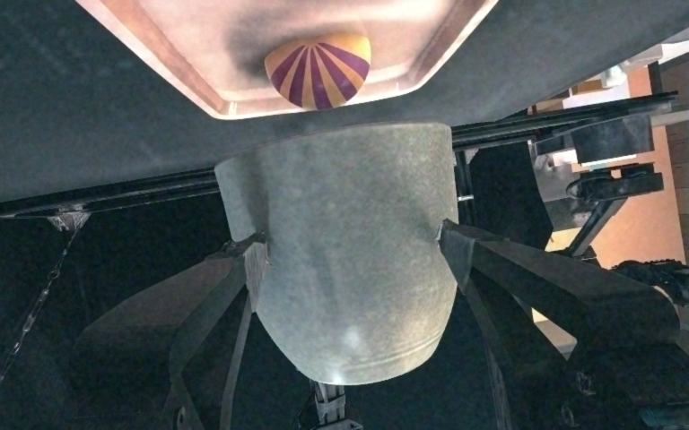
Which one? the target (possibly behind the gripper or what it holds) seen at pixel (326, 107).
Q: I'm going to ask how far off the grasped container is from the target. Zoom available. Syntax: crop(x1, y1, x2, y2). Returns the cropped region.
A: crop(180, 20, 580, 420)
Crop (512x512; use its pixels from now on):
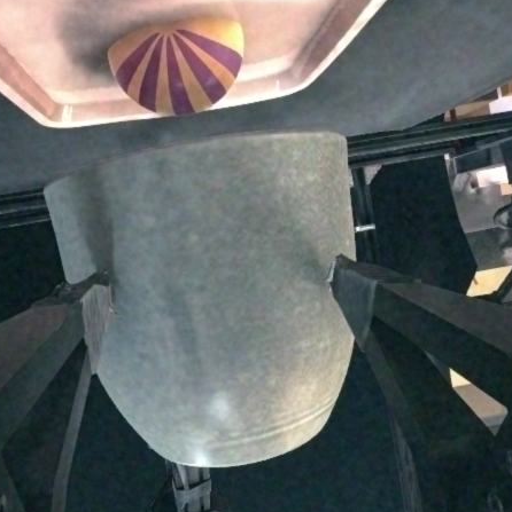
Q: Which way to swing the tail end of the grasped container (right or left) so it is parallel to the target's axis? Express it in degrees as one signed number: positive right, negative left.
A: +0.3
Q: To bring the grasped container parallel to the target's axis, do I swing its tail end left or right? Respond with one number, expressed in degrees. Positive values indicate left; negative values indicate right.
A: -0.3
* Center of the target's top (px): (187, 111)
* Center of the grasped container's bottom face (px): (197, 167)
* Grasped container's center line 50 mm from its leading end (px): (216, 283)
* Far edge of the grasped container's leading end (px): (199, 184)
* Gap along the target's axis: 23.7 mm
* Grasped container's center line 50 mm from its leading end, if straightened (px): (216, 283)
